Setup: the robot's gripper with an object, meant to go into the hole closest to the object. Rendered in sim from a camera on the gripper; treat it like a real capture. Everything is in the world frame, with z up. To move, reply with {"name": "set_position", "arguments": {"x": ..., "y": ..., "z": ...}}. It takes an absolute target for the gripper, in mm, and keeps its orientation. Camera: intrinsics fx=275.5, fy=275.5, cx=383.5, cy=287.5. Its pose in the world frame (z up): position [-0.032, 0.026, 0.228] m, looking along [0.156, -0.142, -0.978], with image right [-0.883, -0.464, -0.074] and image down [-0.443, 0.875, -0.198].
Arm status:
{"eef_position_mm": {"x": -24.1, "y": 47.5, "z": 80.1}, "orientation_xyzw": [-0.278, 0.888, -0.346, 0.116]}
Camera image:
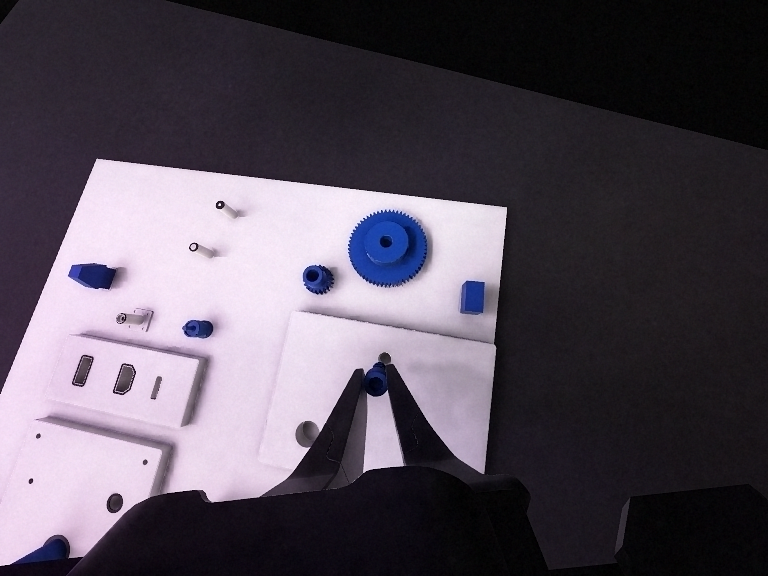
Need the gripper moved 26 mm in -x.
{"name": "set_position", "arguments": {"x": -50.1, "y": 47.5, "z": 80.1}}
